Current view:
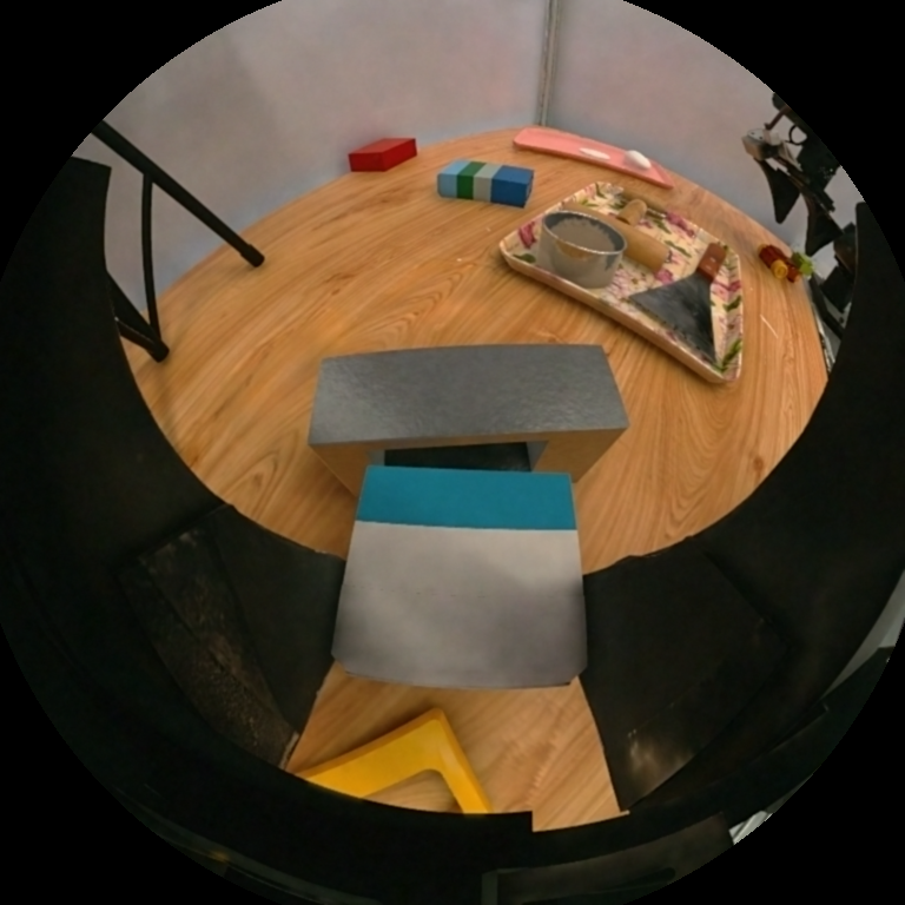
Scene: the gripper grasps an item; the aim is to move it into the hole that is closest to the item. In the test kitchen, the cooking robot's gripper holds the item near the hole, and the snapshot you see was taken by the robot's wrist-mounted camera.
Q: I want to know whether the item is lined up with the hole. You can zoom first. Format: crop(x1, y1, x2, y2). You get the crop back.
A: crop(240, 300, 660, 720)
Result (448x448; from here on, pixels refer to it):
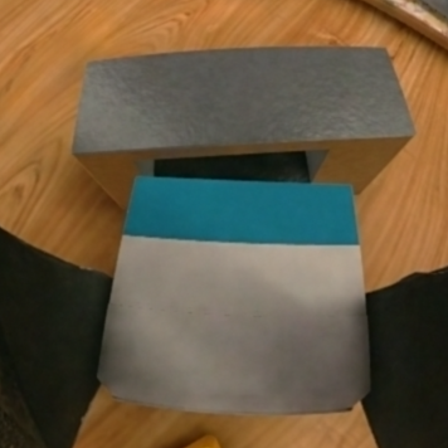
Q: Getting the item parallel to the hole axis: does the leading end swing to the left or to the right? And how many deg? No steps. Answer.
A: 6° left
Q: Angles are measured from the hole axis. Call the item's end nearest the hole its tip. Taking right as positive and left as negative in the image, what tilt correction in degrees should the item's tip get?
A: -6°
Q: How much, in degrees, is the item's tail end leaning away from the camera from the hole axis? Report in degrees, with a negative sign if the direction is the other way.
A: -12
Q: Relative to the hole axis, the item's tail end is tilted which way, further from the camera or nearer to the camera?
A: Nearer
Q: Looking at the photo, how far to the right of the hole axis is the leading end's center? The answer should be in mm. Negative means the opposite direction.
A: 2.7
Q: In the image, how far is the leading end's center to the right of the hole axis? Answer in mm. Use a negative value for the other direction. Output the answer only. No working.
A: 2.7
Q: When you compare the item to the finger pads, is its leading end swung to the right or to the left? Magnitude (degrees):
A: 0°
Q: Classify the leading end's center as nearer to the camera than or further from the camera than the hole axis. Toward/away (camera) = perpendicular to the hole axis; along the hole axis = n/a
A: Nearer
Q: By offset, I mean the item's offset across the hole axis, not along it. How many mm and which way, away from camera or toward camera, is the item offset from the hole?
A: 10.4 mm toward the camera.
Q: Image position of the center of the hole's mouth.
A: x=232, y=174
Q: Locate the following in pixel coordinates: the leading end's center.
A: x=242, y=208
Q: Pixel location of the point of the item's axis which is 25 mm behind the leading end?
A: x=239, y=282
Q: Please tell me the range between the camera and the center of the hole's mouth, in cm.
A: 13.0 cm
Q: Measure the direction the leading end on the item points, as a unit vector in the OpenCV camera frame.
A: [0.06, -0.81, 0.59]
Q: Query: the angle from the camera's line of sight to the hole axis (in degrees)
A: 68
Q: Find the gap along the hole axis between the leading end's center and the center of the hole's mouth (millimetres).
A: 16.2
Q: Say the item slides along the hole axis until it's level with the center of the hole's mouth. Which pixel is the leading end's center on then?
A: x=238, y=162
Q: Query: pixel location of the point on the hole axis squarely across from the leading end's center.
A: x=235, y=217
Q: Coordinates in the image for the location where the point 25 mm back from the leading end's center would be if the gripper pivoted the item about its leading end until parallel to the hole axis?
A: x=248, y=285
